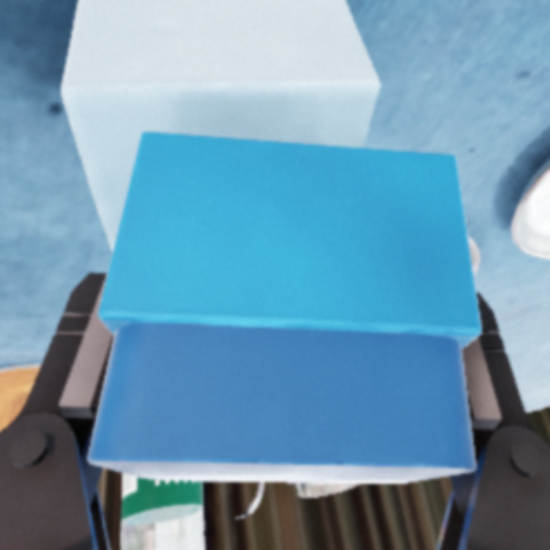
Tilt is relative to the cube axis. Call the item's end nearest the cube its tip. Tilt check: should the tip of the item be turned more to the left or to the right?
left
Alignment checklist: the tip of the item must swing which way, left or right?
left
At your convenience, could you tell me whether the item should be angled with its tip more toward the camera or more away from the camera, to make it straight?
Away
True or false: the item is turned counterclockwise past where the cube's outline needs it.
True
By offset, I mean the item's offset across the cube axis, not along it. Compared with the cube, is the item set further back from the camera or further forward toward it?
Further forward
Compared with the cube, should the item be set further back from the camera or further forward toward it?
Further back
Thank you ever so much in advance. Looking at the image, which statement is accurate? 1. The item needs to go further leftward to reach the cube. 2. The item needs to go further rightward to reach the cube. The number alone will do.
1
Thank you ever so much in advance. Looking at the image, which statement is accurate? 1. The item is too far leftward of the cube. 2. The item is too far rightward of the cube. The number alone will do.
2
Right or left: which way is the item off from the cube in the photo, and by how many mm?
Right, 15 mm
